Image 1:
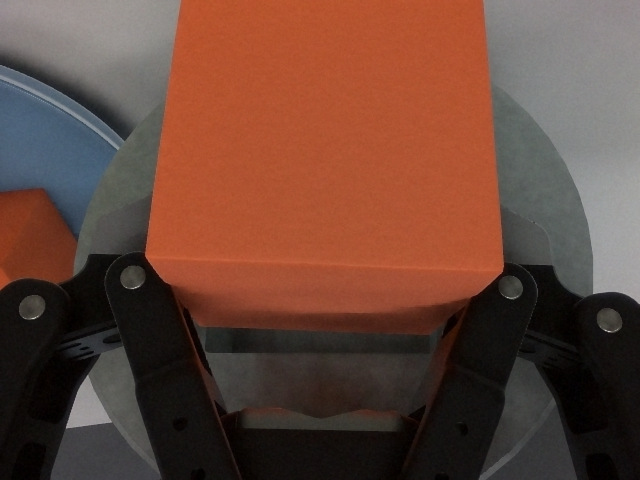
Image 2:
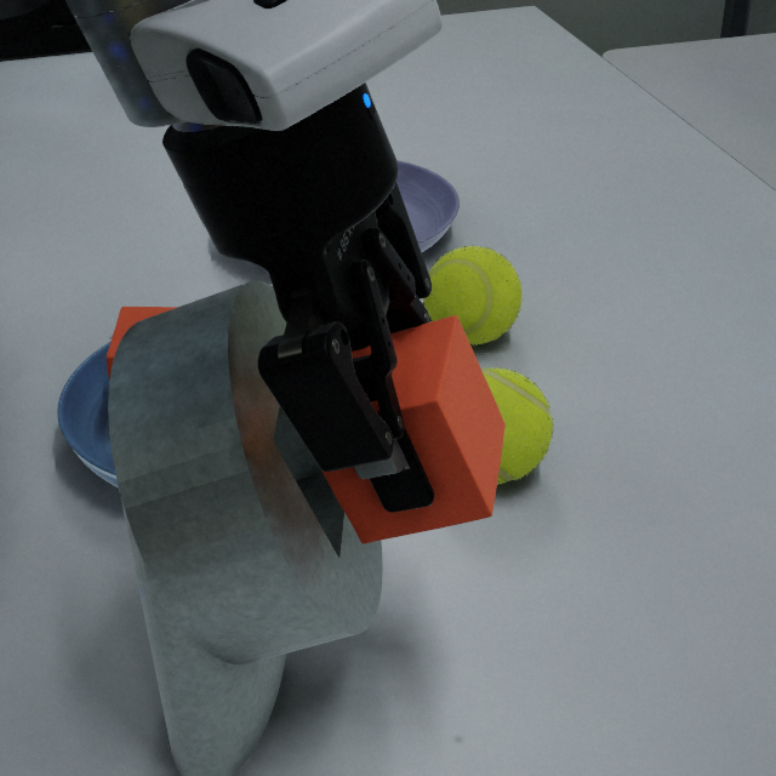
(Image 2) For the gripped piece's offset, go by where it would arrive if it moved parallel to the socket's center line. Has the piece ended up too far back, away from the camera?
No
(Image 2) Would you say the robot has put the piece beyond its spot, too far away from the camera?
No
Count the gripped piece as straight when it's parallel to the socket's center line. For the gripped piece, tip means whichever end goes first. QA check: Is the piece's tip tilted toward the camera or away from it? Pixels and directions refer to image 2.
The tip is tilted 7° away from the camera.
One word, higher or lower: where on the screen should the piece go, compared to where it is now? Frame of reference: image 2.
higher
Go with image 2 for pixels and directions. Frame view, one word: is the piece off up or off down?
down
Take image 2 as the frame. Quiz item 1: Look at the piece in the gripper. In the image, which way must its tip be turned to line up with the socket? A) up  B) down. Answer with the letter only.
B
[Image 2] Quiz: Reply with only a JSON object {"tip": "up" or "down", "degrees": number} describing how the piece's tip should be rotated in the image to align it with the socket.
{"tip": "down", "degrees": 4}
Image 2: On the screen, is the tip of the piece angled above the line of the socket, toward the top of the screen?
Yes
